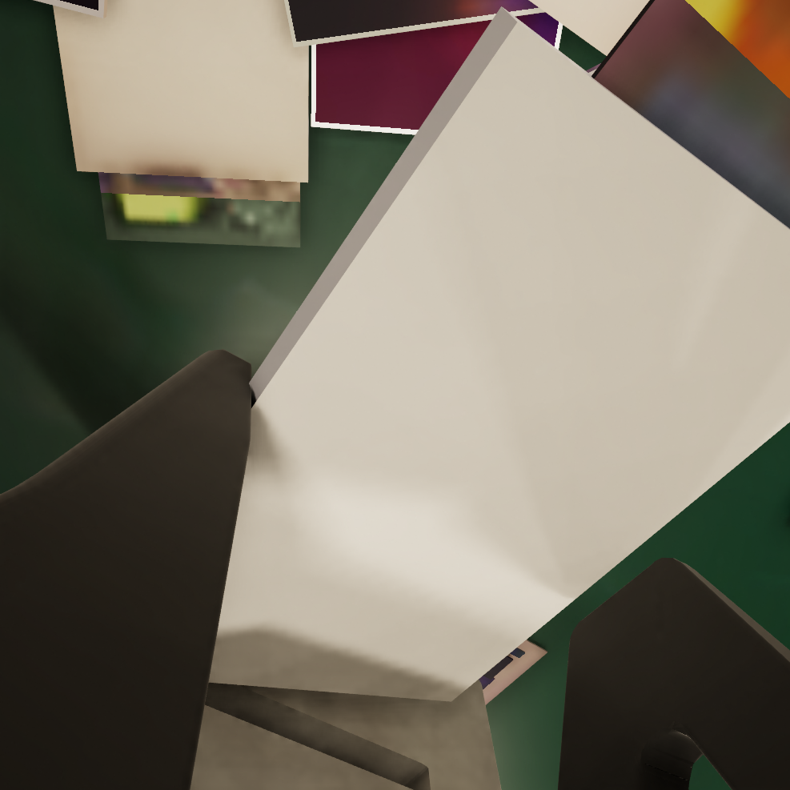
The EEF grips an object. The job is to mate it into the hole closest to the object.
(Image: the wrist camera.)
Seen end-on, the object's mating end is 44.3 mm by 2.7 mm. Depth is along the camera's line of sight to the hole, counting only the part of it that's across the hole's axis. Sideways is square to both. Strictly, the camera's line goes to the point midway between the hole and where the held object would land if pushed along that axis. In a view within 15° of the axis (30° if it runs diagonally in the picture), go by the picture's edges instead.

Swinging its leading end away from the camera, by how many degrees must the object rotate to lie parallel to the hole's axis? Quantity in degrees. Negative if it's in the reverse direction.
-8
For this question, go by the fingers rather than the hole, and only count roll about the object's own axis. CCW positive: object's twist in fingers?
+16°
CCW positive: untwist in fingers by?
-16°
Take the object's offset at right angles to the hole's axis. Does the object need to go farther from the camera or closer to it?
Farther from the camera, by 6.6 mm.
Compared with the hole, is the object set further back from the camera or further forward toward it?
Further forward
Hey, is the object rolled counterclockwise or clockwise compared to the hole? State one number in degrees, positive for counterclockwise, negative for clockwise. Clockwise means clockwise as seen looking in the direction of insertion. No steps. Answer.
16
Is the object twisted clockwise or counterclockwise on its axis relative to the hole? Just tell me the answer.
counterclockwise
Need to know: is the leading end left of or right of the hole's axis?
left
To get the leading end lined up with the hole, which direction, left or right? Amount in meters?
0.0025 m right
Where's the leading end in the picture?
(287, 677)
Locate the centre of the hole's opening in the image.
(279, 718)
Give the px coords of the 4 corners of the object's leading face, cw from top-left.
(78, 645), (440, 681), (446, 702), (76, 672)
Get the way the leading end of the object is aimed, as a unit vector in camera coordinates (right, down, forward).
[-0.57, 0.68, 0.46]
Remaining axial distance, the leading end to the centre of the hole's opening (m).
0.0108 m
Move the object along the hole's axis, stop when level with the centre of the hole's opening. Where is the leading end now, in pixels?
(233, 734)
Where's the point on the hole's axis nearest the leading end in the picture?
(332, 665)
